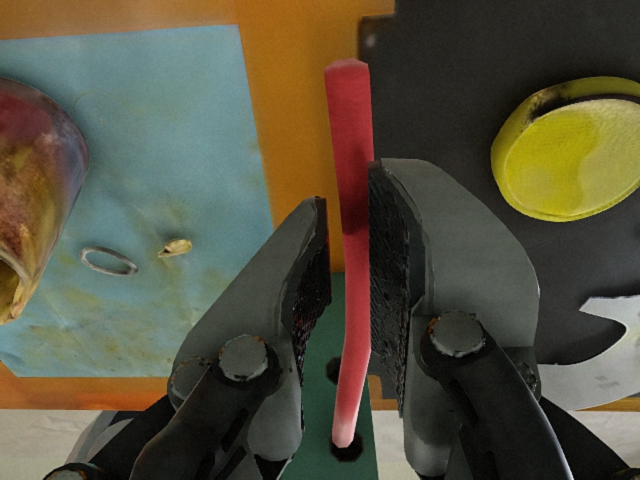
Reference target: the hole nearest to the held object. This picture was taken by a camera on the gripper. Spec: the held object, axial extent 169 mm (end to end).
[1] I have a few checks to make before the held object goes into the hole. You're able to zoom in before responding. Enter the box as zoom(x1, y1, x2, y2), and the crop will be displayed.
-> zoom(280, 380, 380, 480)
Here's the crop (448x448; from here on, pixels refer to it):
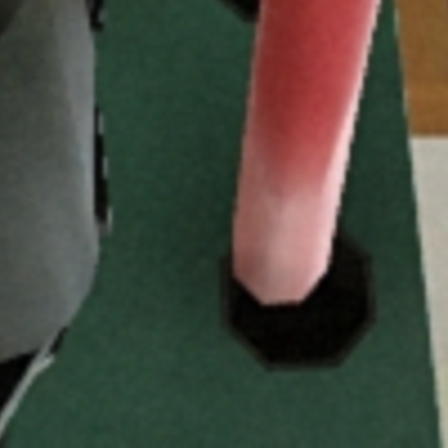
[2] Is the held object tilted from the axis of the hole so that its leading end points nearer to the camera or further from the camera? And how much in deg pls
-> 0°
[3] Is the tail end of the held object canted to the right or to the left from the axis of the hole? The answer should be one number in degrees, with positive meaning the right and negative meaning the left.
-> +1
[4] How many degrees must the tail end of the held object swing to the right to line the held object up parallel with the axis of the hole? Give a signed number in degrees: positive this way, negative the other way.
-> -1
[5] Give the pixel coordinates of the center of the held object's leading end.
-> (279, 254)
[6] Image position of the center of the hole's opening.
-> (297, 290)
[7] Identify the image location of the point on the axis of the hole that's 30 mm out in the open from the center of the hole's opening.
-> (293, 152)
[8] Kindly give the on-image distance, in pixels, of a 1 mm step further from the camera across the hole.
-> 10.5
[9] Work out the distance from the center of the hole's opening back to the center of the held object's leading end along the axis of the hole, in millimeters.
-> 8
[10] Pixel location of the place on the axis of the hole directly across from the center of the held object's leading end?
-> (296, 257)
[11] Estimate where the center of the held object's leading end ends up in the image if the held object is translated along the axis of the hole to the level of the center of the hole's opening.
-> (280, 288)
